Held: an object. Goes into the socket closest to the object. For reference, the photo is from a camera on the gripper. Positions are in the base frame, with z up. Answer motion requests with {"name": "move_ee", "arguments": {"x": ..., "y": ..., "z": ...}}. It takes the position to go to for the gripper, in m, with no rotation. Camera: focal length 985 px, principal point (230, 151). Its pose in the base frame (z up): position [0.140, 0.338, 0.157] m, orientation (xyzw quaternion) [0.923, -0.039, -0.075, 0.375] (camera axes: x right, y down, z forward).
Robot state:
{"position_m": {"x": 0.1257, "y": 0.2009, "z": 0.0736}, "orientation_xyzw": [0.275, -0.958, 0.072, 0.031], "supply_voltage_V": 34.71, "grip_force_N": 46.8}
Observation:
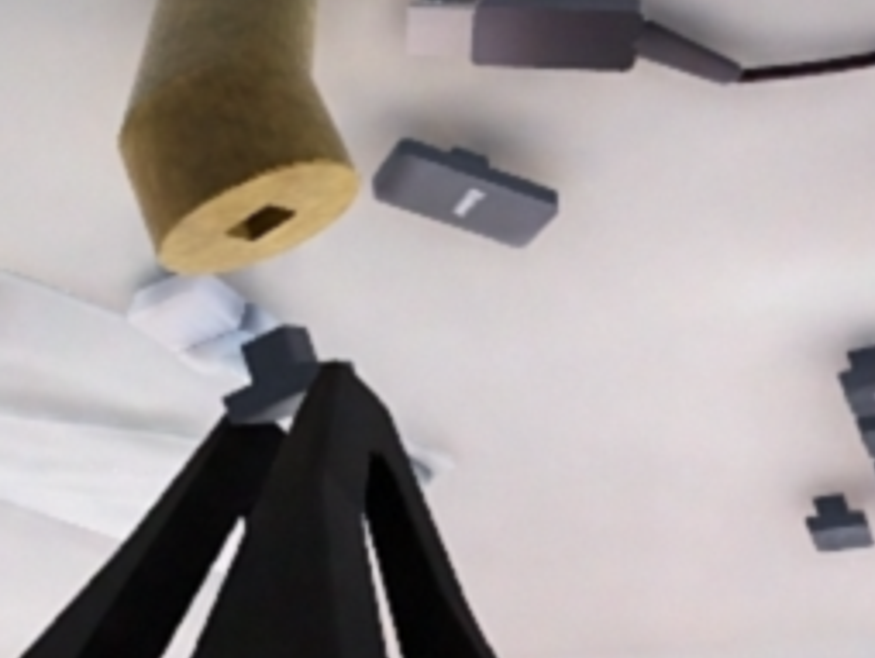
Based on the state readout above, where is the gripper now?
{"x": 0.1257, "y": 0.2009, "z": 0.0736}
